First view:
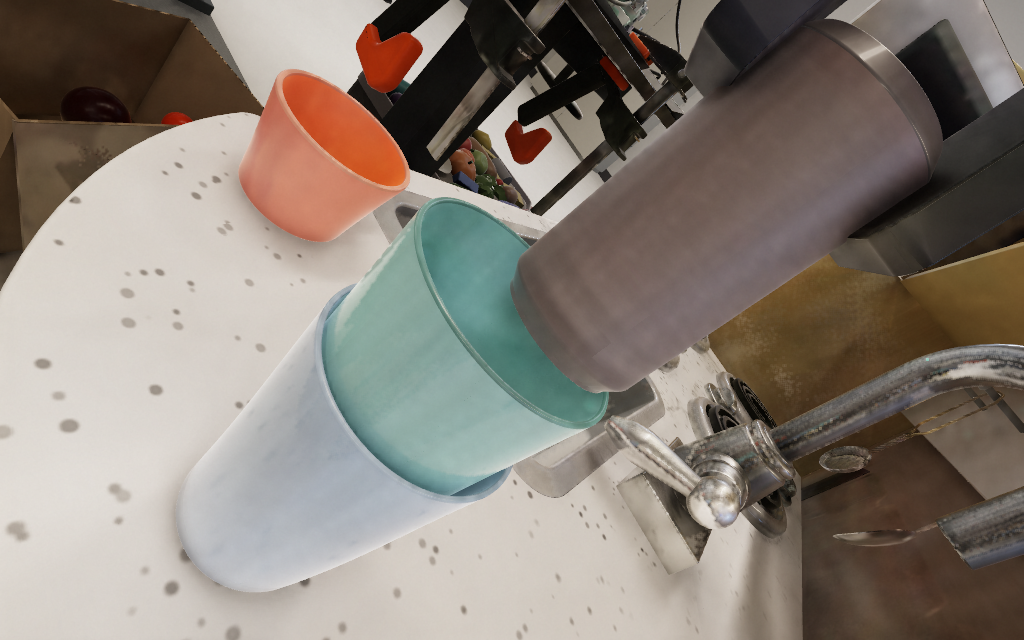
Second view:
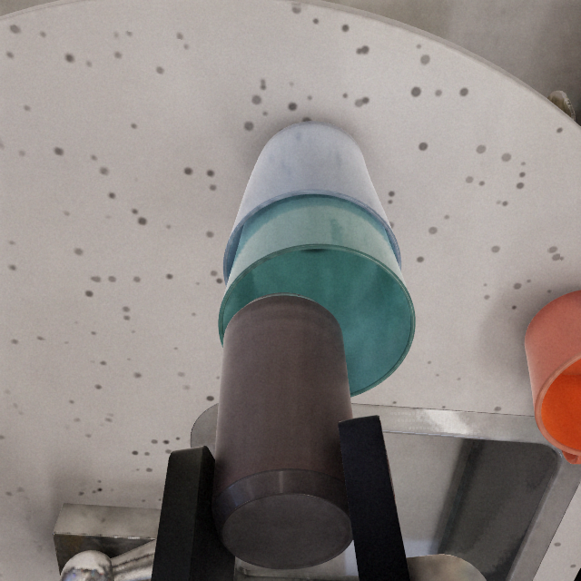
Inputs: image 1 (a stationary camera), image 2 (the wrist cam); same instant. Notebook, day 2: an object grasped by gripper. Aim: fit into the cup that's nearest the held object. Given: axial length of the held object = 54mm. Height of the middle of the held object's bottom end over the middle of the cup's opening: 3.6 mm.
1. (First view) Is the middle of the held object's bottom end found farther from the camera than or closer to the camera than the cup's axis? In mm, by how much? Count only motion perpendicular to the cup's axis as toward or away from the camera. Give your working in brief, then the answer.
The first view: leading end at (558, 332), cup at (522, 305)
The second view: leading end at (283, 331), cup at (316, 328)
Let g be the gap along the axis, d the offset away from the first view's camera, and s the offset downward in the first view
s ≈ 7.5 mm
In the first view it looks 1.9 mm out along the axis: 0.92 g + 0.39 d - 0.02 s = 1.9
In the second view it looks 0.4 mm out along the axis: 0.61 g + 0.79 d + 0.1 s = 0.4
Solving: g = 3.6 mm, d = -3.2 mm
So: closer, 3.2 mm

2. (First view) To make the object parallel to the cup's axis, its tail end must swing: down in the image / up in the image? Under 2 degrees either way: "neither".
neither

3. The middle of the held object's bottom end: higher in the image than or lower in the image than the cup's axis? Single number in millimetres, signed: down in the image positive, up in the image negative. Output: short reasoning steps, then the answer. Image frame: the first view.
Leading end at (558, 332), cup at (522, 305)
Gap along the axis ≈ 3.6 mm
Pushed straight in, it lands at (542, 344)
Its miss has a component of 43.5 px down in the image
Scale that way ≈ 5.77 px/mm
Offset = 43.5 / 5.77 = 7.5 mm
So: 7.5

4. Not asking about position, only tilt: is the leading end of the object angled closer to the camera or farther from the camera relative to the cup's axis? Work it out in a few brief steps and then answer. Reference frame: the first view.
Leading end at (558, 332)
50 mm back along its center line: (842, 115)
If it were straight, that would be at (856, 117)
The difference has a component of 8.0 px farther from the camera
At about 2.16 px/mm, that's 8.0 / 2.16 = 3.7 mm
Its tail end leans asin(3.7 / 50) = 4° that way, so its leading end points closer to the camera
So: closer
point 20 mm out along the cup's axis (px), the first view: (612, 234)
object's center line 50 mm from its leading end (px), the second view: (287, 515)
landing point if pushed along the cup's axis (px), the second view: (283, 322)

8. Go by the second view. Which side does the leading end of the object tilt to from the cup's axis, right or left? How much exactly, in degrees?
left, 2 degrees

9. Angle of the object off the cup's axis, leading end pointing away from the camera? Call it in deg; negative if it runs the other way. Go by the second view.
-4
